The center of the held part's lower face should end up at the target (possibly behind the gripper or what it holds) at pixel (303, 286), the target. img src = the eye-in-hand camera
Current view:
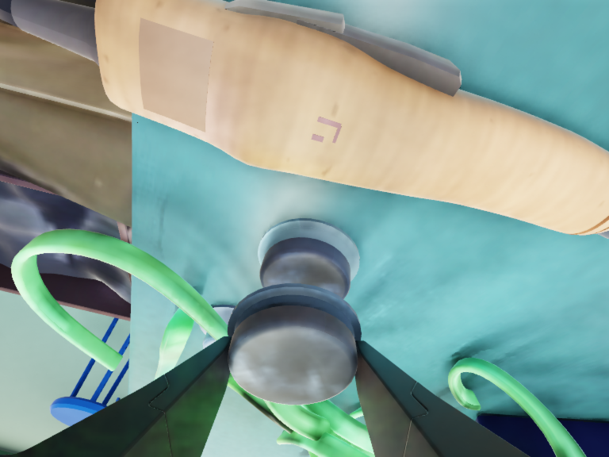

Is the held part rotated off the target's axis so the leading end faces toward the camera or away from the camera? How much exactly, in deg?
away, 8°
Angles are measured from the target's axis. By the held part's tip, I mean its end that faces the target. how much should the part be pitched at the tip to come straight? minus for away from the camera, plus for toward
+8°
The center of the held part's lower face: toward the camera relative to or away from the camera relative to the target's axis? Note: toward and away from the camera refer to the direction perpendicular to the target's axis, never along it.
toward
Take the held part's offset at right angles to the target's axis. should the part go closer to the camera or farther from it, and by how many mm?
farther from the camera, 4 mm
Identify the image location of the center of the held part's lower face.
(294, 331)
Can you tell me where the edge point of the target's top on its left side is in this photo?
(259, 278)
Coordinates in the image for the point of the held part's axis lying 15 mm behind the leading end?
(292, 363)
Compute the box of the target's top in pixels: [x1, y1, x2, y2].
[260, 254, 348, 313]
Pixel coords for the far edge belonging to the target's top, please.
(298, 312)
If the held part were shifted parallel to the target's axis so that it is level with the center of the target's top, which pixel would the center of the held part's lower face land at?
(303, 280)
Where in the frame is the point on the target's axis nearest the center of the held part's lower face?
(294, 337)
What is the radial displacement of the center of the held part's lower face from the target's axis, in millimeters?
4 mm
